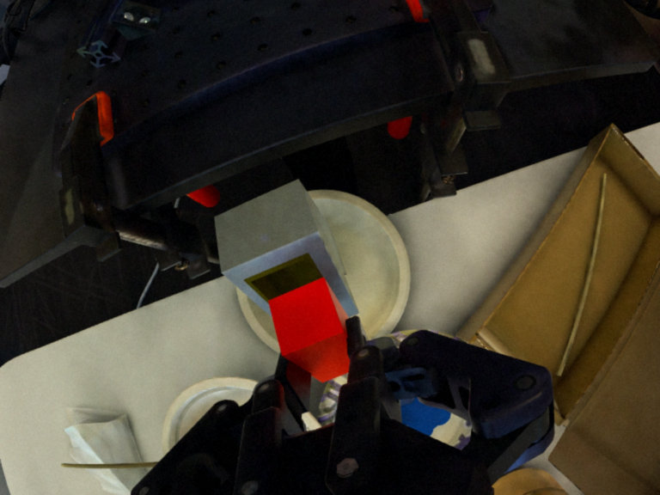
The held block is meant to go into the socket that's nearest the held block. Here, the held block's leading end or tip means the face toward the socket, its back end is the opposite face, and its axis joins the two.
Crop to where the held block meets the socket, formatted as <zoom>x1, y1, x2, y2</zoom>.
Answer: <zoom>240, 230, 410, 400</zoom>
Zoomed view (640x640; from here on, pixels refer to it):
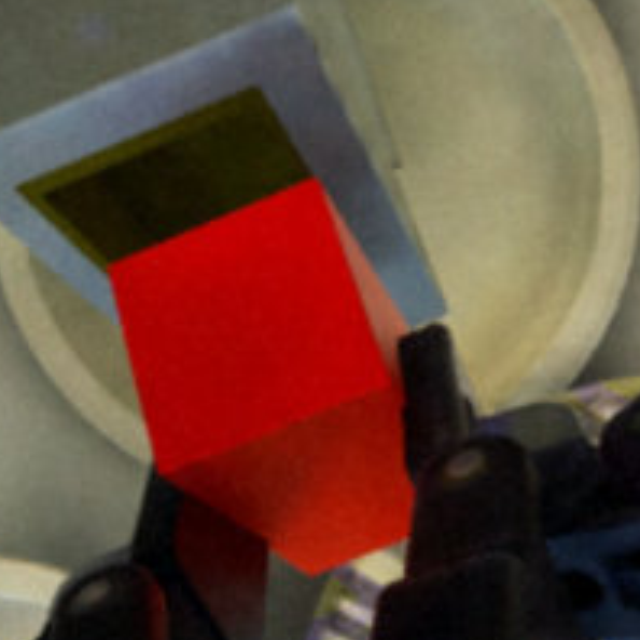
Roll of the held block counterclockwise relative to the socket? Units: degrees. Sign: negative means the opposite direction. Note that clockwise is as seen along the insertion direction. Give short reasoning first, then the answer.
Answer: Across its leading end, its midline runs from (192, 350) to (376, 273)
Matched to the socket, that would run from (191, 350) to (376, 274)
So it's rolled about 1° counterclockwise
Answer: 1
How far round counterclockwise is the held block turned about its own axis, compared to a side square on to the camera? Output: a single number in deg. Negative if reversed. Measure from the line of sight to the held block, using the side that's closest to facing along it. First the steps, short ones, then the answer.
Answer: Across its leading end, its midline runs from (192, 350) to (376, 273)
Square to the camera, that would run from (186, 343) to (379, 281)
So it's rolled about 10° counterclockwise
Answer: 10
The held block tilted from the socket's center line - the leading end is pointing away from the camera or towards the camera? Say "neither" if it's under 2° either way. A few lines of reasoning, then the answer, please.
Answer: If it were straight, the held block would be seen about 66° from end-on
It's seen about 62° from end-on
Its back end leans 66 - 62 = 4° towards the camera, so its leading end points away from the camera
Answer: Away
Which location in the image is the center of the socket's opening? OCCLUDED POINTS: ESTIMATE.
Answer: (220, 243)
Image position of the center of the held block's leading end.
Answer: (283, 313)
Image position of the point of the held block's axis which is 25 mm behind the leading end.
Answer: (335, 469)
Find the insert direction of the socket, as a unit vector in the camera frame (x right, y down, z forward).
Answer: [-0.30, -0.77, 0.56]
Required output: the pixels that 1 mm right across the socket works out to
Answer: 6.7
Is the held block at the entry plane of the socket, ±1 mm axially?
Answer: No
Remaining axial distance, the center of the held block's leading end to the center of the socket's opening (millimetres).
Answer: 14.9 mm
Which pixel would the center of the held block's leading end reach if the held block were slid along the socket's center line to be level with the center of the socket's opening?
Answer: (255, 225)
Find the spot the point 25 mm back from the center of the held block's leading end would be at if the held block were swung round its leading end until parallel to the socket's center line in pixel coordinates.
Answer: (335, 472)
